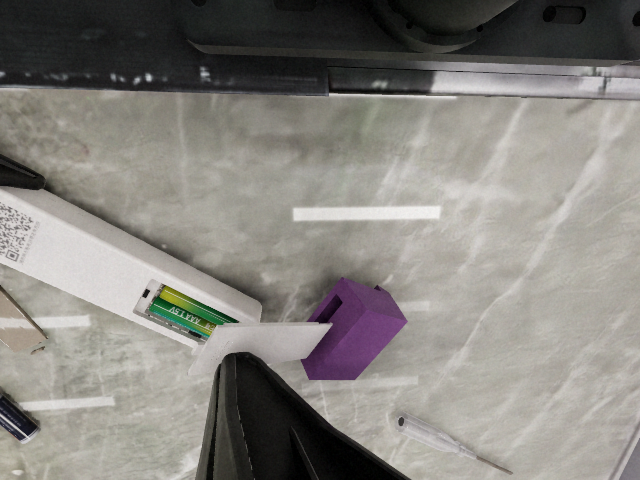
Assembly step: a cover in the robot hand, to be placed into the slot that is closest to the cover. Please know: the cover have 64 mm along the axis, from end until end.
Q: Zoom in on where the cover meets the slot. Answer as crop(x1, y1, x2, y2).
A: crop(140, 250, 360, 470)
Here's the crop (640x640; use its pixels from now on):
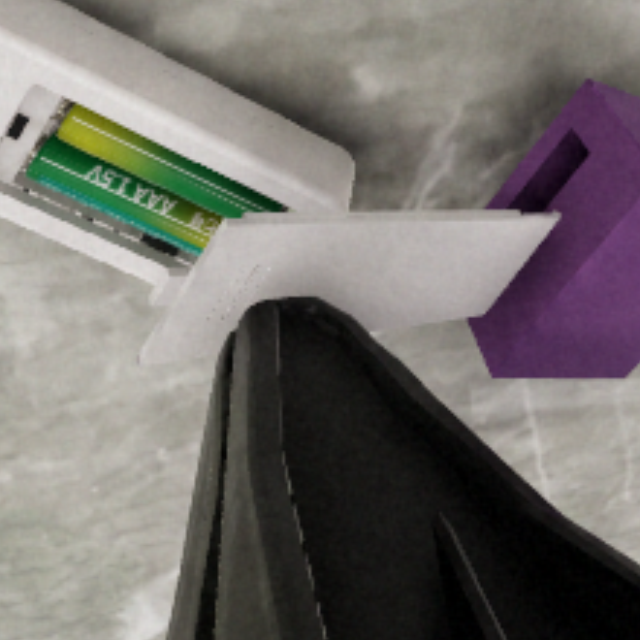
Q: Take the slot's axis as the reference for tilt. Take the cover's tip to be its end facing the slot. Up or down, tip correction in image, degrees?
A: Down 7°
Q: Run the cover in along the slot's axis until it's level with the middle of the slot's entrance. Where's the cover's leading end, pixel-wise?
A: (534,264)
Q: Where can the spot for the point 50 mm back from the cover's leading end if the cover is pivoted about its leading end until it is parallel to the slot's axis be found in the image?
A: (258,227)
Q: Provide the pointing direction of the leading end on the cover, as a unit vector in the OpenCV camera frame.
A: [0.65, 0.21, 0.73]
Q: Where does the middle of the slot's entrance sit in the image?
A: (534,197)
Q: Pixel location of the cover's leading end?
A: (523,263)
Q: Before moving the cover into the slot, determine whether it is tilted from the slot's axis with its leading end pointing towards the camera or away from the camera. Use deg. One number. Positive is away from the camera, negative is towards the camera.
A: +5
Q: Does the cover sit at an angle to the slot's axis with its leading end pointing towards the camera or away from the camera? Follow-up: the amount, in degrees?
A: Away, 5°
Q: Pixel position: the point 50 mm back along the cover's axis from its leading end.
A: (265,285)
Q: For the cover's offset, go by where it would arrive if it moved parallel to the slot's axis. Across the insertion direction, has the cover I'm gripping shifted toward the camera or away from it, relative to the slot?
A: It has shifted toward the camera.
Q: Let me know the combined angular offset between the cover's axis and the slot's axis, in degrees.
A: 9°
